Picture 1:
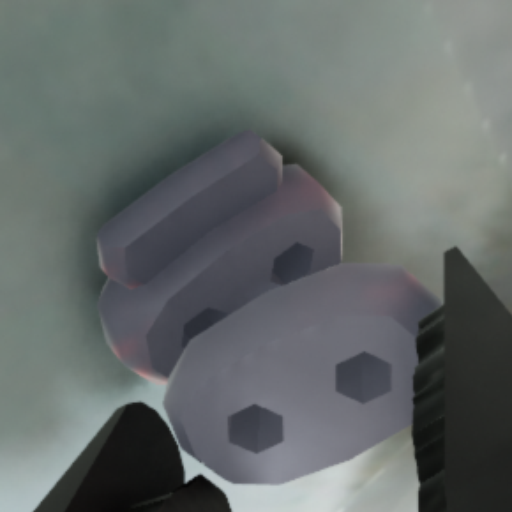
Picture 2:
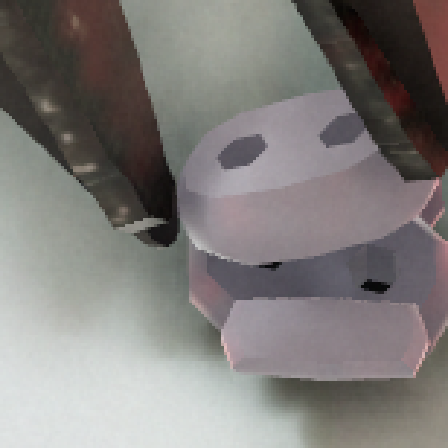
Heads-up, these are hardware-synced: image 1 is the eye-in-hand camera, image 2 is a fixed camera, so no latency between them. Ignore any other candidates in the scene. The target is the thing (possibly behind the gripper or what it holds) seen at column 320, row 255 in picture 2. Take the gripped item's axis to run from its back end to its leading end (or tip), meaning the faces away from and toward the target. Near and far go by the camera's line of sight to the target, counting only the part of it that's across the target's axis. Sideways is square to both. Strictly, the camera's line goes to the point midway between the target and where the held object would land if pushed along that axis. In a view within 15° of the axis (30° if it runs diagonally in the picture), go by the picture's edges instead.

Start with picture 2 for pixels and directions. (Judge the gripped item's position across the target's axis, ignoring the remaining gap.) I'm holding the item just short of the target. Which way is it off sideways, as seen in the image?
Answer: Right.
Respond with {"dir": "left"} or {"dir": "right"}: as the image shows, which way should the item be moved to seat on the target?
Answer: {"dir": "left"}
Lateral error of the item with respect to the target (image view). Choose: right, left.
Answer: Right
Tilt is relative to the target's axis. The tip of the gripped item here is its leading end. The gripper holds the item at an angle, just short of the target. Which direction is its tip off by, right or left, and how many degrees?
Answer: Right, 21 degrees
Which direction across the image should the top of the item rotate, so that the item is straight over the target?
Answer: Right
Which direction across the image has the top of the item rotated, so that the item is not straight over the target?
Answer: Left
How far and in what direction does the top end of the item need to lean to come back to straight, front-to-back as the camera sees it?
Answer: 30° toward the camera
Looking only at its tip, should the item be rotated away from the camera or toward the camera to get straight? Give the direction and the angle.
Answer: Away from the camera, 30°
